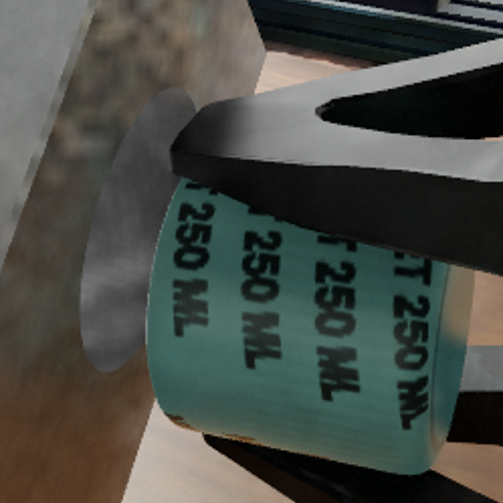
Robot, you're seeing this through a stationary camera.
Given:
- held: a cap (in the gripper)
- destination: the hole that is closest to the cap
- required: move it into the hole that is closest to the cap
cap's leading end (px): [197, 282]
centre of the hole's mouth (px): [146, 230]
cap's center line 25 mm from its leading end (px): [422, 320]
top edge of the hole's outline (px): [185, 90]
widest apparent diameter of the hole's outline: 294 px
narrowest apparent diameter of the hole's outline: 95 px
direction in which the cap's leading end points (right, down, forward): [-0.86, -0.11, 0.50]
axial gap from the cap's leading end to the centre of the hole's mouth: 6 mm
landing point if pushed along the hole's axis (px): [147, 267]
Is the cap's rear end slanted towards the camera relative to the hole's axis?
yes
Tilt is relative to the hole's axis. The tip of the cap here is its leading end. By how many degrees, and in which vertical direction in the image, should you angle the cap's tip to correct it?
6.4° up
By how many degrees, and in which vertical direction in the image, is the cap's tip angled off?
6.4° down
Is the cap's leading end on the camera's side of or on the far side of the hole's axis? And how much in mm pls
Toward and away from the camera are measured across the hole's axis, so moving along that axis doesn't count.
far side, 4 mm
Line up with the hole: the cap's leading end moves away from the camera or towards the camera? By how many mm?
towards, 4 mm
